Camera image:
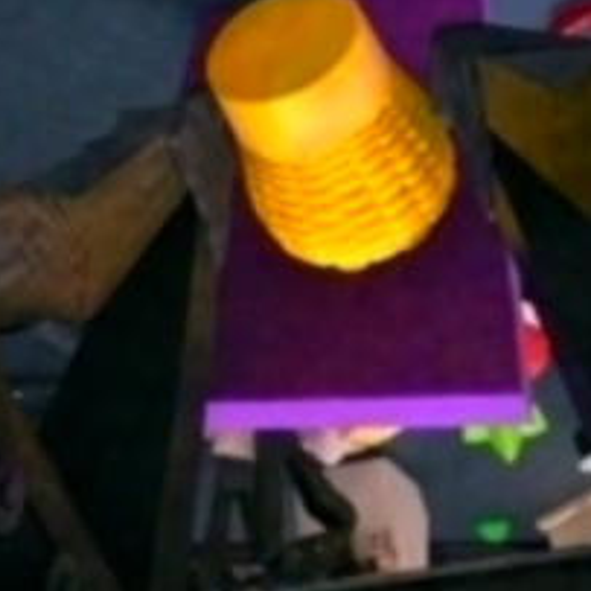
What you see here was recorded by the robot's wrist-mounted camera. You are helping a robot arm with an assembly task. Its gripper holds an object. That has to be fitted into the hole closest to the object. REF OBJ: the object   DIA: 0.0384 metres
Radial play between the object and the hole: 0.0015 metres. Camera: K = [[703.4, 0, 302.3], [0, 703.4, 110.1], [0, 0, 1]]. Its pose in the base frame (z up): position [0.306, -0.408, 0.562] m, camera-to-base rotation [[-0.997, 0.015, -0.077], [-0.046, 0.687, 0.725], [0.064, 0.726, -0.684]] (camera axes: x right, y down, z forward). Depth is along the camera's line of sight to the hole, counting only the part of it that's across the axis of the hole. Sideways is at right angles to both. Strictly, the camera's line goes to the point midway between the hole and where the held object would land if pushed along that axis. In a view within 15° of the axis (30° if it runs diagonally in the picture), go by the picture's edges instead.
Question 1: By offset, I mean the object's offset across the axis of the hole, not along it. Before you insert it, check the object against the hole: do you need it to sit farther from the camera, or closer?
Farther

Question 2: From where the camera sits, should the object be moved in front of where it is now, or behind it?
behind

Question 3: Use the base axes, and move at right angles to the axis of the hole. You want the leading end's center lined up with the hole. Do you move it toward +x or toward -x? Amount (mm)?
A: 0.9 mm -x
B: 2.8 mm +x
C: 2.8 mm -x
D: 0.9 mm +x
B

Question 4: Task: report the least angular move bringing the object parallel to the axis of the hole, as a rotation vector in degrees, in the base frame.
[-1, 0, 0]

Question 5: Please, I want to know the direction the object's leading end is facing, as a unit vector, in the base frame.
[-0.40, 0.92, 0.02]

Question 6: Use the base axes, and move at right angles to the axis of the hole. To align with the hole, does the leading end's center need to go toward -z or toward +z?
-z
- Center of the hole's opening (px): [359, 185]
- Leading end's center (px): [358, 183]
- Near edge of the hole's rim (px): [399, 258]
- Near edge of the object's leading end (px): [400, 258]
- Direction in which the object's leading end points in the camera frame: [0.36, 0.64, 0.68]
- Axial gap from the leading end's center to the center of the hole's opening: 14.0 mm
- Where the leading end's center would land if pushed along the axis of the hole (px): [379, 220]
